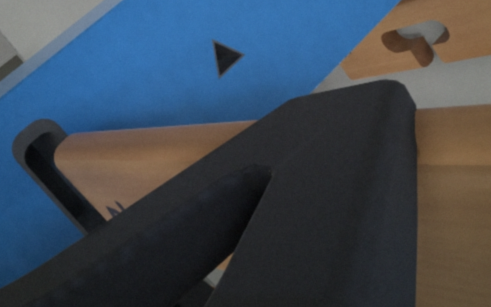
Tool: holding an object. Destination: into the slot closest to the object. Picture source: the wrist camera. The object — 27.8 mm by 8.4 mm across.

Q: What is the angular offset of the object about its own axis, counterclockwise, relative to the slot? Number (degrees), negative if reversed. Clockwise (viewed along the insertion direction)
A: 2
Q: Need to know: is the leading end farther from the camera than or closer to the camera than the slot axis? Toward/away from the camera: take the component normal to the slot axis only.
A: farther
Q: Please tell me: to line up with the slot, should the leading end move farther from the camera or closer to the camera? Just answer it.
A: closer
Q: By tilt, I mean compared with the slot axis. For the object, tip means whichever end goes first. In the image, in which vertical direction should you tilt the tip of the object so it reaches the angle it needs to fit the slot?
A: Up
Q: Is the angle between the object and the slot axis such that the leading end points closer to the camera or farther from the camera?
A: closer
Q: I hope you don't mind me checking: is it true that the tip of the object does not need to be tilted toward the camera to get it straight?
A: Yes
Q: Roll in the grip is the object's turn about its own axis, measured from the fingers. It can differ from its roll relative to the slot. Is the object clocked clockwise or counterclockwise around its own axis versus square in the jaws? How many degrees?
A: 1° counterclockwise
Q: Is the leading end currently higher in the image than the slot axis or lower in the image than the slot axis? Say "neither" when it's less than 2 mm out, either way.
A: neither
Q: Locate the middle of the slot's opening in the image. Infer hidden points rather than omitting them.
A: (80, 190)
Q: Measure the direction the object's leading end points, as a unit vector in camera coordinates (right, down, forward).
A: [-0.60, 0.04, 0.80]
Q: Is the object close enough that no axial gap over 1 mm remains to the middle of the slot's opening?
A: no
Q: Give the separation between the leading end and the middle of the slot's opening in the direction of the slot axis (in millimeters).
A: 12.0
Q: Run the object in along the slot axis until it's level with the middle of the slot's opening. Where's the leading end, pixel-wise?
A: (91, 188)
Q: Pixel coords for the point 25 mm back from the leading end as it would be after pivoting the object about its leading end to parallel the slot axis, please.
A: (160, 204)
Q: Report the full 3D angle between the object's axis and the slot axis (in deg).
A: 7
